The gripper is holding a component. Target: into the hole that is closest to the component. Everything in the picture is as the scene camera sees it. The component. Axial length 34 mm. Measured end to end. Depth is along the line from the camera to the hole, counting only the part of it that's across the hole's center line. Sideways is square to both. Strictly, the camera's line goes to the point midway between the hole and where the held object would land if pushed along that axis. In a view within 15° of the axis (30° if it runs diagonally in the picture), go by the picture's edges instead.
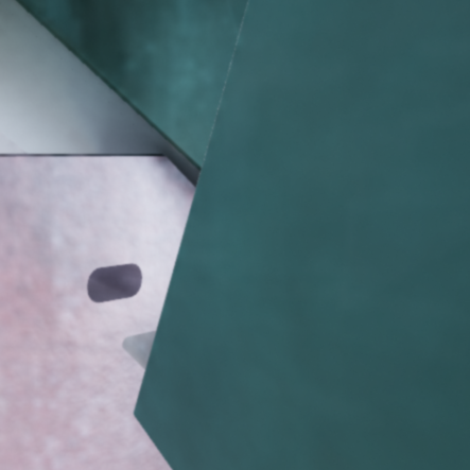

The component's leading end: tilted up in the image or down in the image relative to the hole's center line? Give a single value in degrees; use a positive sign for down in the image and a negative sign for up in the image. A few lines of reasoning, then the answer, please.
Leading end at (142, 338)
10 mm back along its center line: (185, 377)
If it were straight, that would be at (187, 364)
The difference has a component of 13.0 px down in the image
At about 7.23 px/mm, that's 13.0 / 7.23 = 1.8 mm
Its tail end leans asin(1.8 / 10) = 10° that way, so its leading end points up in the image
Answer: -10
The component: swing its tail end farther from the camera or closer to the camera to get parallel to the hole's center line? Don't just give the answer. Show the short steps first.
Leading end at (142, 338)
10 mm back along its center line: (185, 377)
If it were straight, that would be at (187, 364)
The difference has a component of 5.5 px farther from the camera
At about 5.01 px/mm, that's 5.5 / 5.01 = 1.1 mm
Its tail end leans asin(1.1 / 10) = 6° that way, so its leading end points closer to the camera
Answer: closer
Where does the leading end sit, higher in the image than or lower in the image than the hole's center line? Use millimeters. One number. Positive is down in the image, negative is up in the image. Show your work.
Leading end at (142, 338), hole at (115, 282)
Gap along the axis ≈ 10.8 mm
Pushed straight in, it lands at (106, 317)
Its miss has a component of 35.1 px down in the image
Scale that way ≈ 5.53 px/mm
Offset = 35.1 / 5.53 = 6.3 mm
Answer: +6.3
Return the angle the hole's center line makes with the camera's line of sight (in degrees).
37
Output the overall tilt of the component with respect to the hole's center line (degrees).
12
